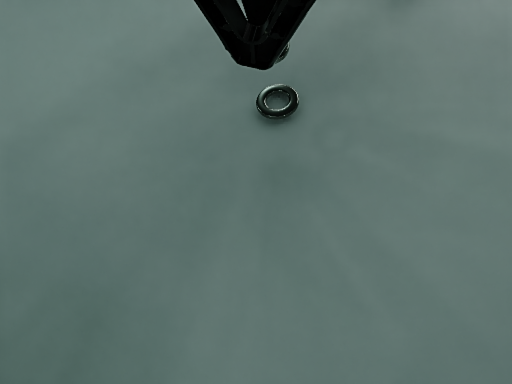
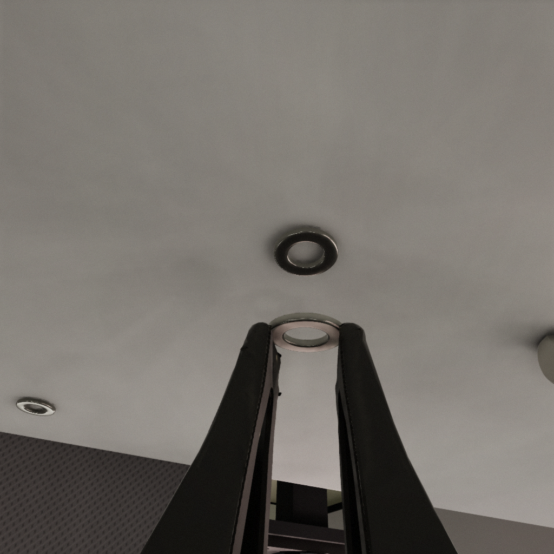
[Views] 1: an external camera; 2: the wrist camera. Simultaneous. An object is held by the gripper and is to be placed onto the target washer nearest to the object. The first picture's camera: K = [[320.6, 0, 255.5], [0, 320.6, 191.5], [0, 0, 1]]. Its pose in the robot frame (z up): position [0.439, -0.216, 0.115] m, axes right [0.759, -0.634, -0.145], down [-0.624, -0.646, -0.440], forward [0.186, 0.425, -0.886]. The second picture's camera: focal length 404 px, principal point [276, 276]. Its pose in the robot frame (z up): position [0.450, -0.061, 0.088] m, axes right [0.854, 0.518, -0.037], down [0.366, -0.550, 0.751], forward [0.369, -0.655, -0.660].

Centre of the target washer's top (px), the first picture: [277, 99]
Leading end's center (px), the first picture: [263, 46]
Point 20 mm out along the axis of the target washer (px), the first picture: [272, 64]
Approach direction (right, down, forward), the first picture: [0.14, 0.44, 0.89]
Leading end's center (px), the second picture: [305, 330]
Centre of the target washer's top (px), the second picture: [305, 255]
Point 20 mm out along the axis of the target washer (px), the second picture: [306, 308]
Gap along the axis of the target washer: 28.8 mm
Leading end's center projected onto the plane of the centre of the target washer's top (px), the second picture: [304, 249]
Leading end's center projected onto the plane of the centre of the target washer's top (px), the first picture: [271, 99]
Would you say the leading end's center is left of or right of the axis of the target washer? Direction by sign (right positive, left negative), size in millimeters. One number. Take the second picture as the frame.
-0.3
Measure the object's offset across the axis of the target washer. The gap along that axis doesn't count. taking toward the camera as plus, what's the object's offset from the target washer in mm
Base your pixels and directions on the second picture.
+2.7 mm
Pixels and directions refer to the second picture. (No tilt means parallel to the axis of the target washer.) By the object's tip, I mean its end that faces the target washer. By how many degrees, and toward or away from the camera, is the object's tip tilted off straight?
8 degrees, toward the camera.
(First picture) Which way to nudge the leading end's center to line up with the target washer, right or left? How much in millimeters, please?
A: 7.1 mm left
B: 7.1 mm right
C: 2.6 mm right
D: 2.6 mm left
C
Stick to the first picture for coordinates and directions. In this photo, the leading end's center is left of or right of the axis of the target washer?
Left
